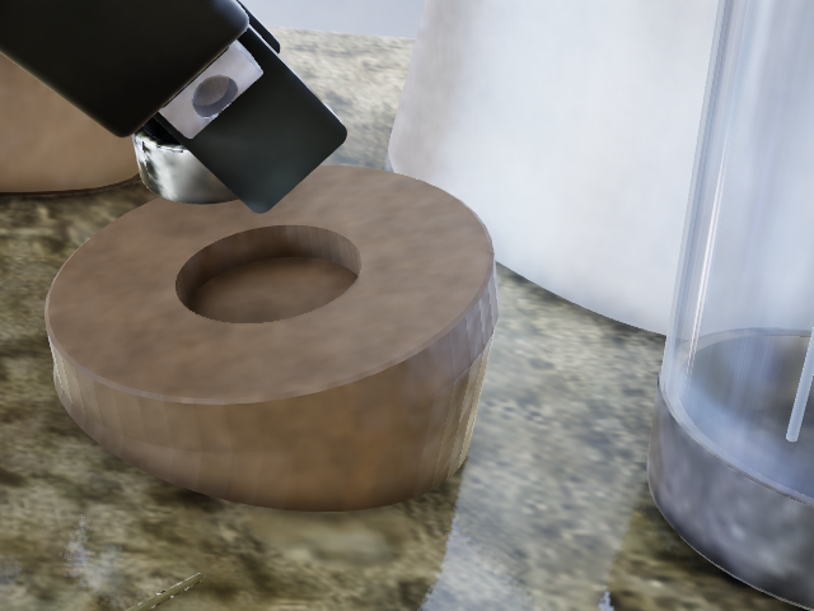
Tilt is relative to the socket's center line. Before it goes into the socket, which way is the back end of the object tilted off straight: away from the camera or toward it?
The back end is tilted 5.5° toward the camera.
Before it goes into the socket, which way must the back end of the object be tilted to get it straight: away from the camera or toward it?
The back end must be tilted 5.5° away from the camera.
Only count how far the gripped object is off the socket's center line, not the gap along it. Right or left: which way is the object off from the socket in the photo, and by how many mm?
Left, 5 mm
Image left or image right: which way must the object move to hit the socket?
Image right
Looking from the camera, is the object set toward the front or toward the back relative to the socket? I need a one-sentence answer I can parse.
It is set toward the back.
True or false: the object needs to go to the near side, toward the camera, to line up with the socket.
True
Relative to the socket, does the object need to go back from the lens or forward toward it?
Forward toward the lens, 15 mm.
